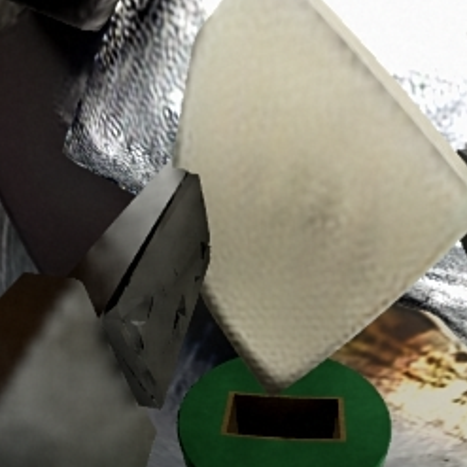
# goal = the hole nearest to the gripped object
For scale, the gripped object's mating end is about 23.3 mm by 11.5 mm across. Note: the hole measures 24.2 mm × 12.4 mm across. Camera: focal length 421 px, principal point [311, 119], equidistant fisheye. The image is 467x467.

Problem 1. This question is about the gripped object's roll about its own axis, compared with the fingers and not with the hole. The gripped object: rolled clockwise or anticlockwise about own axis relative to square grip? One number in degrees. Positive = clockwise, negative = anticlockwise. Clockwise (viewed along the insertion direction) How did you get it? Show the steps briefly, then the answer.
Across its leading end, its midline runs from [275, 376] to [289, 380]
Square in the fingers, that would run from [274, 378] to [289, 379]
So it's rolled about 18° clockwise
Answer: 18

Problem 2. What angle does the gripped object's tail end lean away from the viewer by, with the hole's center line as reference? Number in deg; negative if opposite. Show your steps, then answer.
If it were straight, the gripped object would be seen about 44° from end-on
It's seen about 44° from end-on
Its tail end leans 44 - 44 = 0°
Answer: 0

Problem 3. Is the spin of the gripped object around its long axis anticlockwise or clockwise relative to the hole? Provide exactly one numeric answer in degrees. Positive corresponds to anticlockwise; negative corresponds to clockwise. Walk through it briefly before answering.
Across its leading end, its midline runs from [275, 376] to [289, 380]
Matched to the hole, that would run from [274, 378] to [289, 379]
So it's rolled about 19° clockwise
Answer: -19

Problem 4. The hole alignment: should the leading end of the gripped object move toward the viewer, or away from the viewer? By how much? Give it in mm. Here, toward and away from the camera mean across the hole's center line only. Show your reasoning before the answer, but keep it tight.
Leading end at [282, 378], hole at [284, 416]
Gap along the axis ≈ 13.4 mm
Pushed straight in, it lands at [282, 417]
Its miss has a component of 0.6 px toward the viewer
Scale that way ≈ 3.26 px/mm
Offset = 0.6 / 3.26 = 0.2 mm
Answer: Away, 0.2 mm

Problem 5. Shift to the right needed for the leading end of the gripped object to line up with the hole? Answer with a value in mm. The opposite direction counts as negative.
0.5
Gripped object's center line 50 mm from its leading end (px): [284, 141]
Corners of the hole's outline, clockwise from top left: [234, 393], [337, 398], [340, 439], [225, 433]
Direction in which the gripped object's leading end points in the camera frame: [-0.04, 0.98, 0.18]
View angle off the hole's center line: 39°
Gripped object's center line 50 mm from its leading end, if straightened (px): [285, 141]
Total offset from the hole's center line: 0.5 mm
